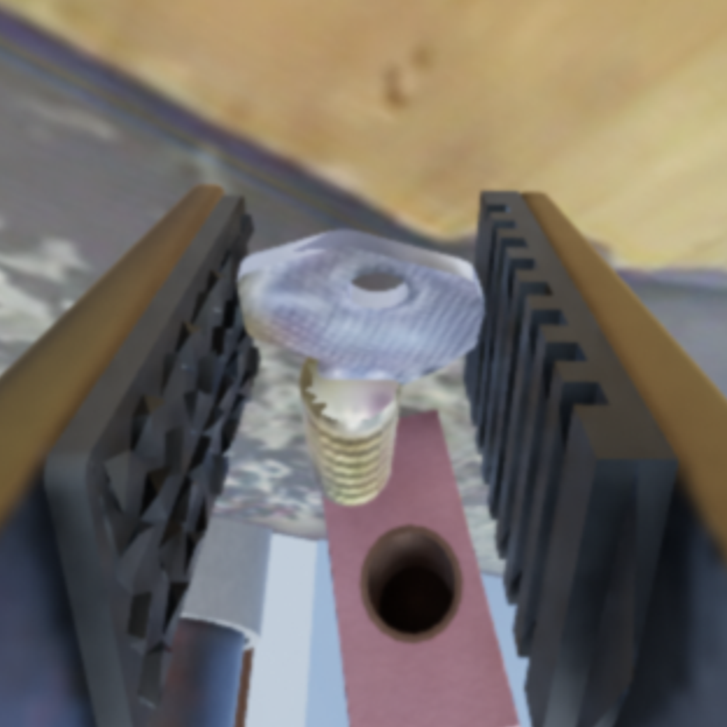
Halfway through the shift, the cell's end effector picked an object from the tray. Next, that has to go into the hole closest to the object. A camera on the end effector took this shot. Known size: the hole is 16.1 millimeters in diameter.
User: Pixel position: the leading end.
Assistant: (350, 465)
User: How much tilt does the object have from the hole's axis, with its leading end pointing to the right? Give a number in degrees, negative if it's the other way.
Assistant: -7
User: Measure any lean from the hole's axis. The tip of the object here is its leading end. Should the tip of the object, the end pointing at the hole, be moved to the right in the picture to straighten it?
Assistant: Yes
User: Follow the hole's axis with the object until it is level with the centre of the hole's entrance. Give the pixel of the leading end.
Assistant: (371, 532)
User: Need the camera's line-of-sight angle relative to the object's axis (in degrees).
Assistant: 20°
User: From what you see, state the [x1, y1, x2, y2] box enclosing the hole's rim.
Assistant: [366, 532, 455, 634]
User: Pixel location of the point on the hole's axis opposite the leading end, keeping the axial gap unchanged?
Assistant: (399, 523)
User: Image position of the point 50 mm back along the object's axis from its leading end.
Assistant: (351, 266)
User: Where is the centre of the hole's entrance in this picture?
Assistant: (411, 580)
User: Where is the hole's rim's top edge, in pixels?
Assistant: (410, 532)
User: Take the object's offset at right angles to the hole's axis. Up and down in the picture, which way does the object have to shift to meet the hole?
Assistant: Down
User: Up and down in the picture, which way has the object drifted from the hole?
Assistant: Up
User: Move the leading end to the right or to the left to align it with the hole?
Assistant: right
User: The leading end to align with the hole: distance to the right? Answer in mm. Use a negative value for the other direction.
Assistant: 7
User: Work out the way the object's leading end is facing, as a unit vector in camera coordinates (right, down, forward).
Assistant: [-0.05, 0.66, 0.75]
